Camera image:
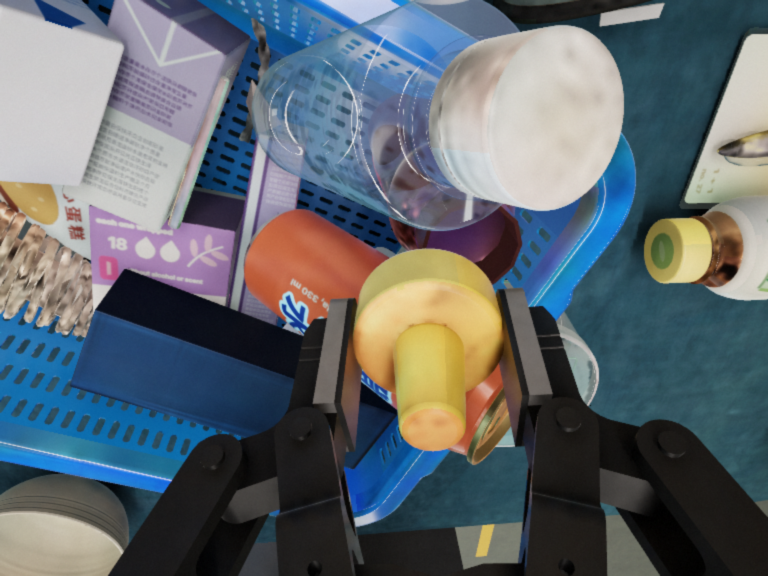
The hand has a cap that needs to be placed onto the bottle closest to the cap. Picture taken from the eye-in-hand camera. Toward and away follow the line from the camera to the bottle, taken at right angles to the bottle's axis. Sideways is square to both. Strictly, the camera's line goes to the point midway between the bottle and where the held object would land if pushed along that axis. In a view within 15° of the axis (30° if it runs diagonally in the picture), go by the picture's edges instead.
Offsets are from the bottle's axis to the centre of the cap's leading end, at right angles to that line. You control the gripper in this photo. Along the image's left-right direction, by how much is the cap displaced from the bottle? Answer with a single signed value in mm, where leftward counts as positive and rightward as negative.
+19.9 mm
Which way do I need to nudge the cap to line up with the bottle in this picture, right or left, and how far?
Right, 19.9 mm
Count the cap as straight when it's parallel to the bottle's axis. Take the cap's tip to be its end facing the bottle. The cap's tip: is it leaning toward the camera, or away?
away
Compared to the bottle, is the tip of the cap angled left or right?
Right.
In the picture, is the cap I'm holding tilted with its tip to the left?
No
